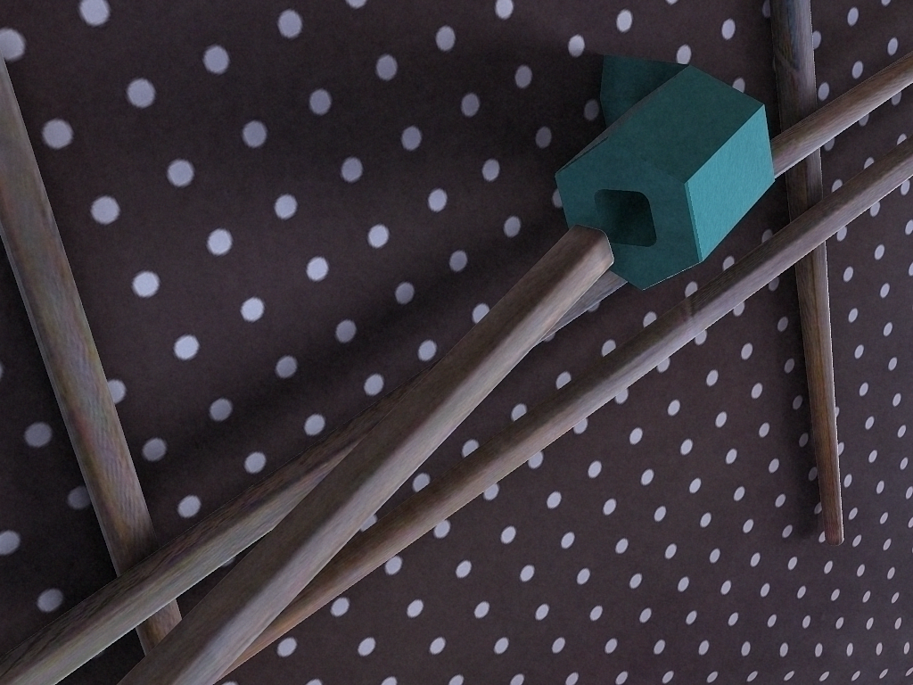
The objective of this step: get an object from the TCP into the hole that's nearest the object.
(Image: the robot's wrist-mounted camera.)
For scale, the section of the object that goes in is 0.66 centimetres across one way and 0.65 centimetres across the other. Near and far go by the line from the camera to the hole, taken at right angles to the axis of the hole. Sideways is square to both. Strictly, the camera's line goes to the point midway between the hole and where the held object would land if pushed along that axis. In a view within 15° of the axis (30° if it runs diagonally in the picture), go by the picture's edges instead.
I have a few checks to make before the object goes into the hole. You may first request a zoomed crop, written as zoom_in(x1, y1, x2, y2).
zoom_in(480, 170, 780, 470)
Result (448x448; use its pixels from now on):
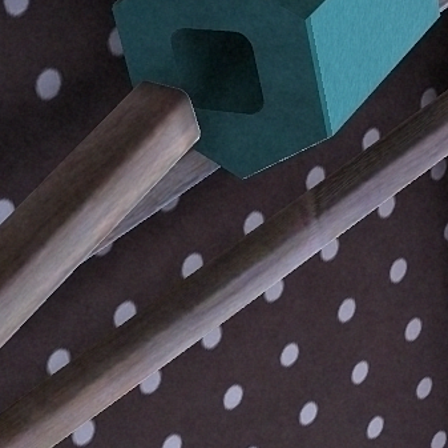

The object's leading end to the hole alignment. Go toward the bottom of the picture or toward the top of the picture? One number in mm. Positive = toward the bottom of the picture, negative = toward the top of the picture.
1

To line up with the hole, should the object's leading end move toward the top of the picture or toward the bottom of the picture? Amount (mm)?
Down, 1 mm

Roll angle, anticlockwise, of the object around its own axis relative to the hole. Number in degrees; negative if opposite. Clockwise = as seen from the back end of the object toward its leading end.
-3

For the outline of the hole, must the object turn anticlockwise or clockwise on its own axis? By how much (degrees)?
Anticlockwise, 3°

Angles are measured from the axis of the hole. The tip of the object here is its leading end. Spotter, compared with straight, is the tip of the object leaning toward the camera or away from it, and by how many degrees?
Toward the camera, 10°

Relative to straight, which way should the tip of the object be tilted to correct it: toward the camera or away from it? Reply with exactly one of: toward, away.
away

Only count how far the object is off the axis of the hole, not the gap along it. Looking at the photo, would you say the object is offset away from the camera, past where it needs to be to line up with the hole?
No
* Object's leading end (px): [172, 107]
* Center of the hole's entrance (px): [217, 71]
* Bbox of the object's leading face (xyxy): [139, 75, 205, 139]
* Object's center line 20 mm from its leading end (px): [45, 237]
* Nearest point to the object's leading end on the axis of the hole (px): [160, 126]
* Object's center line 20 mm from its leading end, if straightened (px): [57, 219]
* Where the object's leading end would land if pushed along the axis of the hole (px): [229, 51]
